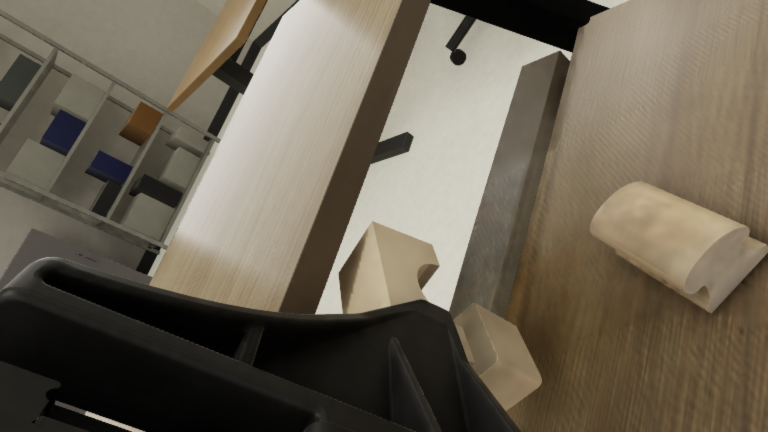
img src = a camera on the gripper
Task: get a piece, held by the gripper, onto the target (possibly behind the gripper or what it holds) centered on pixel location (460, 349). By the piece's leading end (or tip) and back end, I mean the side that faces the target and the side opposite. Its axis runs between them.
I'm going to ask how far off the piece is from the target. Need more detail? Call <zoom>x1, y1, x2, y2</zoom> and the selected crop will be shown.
<zoom>330, 142, 620, 432</zoom>
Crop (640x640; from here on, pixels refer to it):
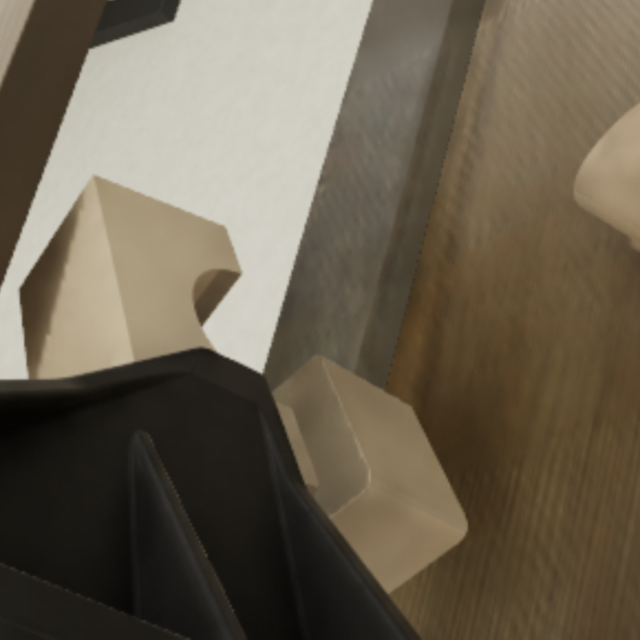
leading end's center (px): (220, 397)
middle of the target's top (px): (288, 458)
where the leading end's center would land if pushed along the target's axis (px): (309, 442)
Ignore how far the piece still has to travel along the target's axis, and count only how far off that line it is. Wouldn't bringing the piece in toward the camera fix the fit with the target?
No
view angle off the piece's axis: 59°
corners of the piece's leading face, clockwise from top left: (226, 225), (321, 487), (213, 606), (147, 332)
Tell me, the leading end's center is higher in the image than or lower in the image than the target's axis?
higher
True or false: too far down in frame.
False
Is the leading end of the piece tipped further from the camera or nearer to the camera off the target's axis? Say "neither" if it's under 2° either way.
nearer
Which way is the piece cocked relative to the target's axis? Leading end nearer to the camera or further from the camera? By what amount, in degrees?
nearer, 9°
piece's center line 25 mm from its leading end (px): (93, 356)
